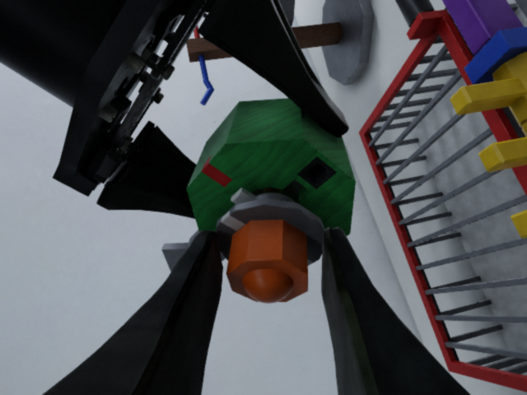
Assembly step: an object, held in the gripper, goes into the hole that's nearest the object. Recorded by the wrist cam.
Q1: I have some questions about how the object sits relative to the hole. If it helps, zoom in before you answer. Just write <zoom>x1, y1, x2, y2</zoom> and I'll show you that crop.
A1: <zoom>150, 140, 350, 340</zoom>
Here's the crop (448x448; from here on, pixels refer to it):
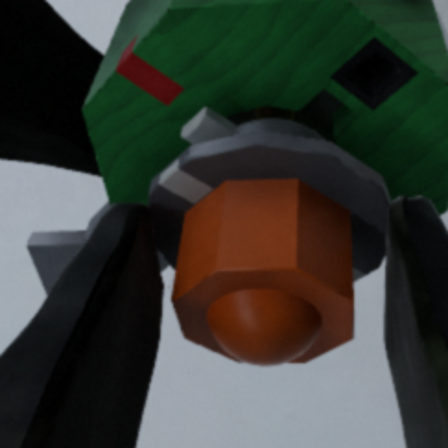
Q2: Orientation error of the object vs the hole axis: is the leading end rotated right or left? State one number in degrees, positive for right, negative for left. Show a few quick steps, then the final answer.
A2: Leading end at (273, 160)
30 mm back along its center line: (265, 308)
If it were straight, that would be at (267, 294)
The difference has a component of 1.5 px left
At about 6.84 px/mm, that's 1.5 / 6.84 = 0.2 mm
Its tail end leans asin(0.2 / 30) = 0° that way
Answer: 0
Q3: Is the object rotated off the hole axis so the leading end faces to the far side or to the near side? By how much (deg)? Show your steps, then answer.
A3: If it were straight, the object would be seen about 40° from end-on
It's seen about 47° from end-on
Its tail end leans 47 - 40 = 7° to the far side, so its leading end points to the near side
Answer: 7° to the near side
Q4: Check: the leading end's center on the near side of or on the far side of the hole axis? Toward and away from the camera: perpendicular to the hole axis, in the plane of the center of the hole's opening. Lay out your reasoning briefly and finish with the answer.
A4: Leading end at (273, 160), hole at (272, 162)
Gap along the axis ≈ 3.5 mm
Pushed straight in, it lands at (274, 148)
Its miss has a component of 13.8 px to the near side
Scale that way ≈ 4.2 px/mm
Offset = 13.8 / 4.2 = 3.3 mm
Answer: near side
